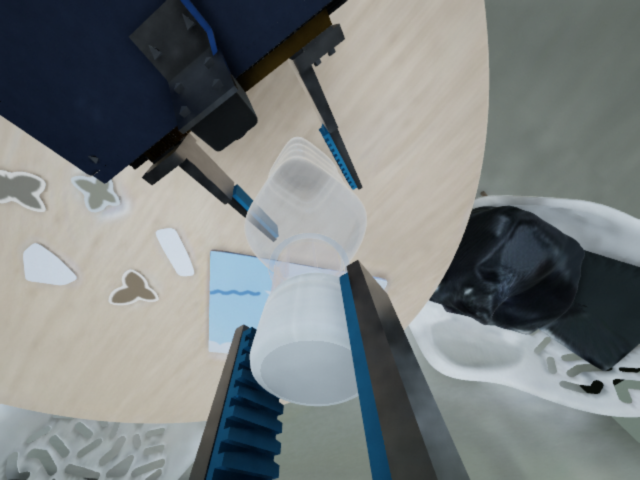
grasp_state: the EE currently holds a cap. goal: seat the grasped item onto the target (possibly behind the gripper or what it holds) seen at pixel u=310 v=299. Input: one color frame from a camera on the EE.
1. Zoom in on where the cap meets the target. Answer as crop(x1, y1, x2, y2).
crop(220, 230, 430, 440)
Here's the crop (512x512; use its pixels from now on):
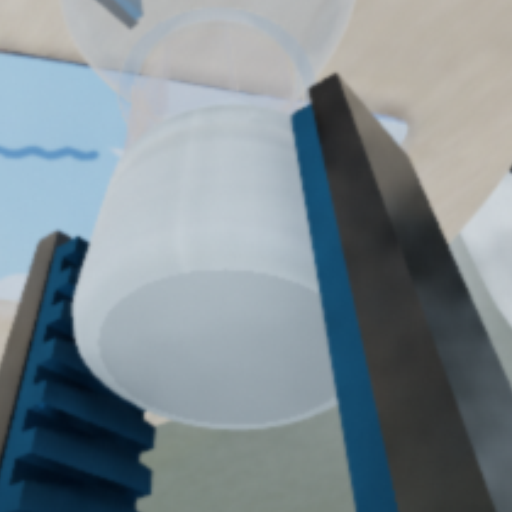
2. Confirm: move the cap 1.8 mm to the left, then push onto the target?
No. Swing the cap's back end 6.4° to the right, pivoting on its leading end. Then make that move, and guide it straight on.
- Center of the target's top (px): [221, 168]
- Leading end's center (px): [236, 193]
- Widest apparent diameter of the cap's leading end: 238 px
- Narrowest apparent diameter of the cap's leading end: 173 px
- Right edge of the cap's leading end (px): [356, 190]
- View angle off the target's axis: 42.7°
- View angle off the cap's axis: 45.7°
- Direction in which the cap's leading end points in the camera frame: [0.03, -0.48, 0.88]
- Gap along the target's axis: 5.0 mm
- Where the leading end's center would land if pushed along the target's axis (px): [234, 167]
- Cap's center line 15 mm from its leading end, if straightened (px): [246, 293]
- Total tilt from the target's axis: 6.4°
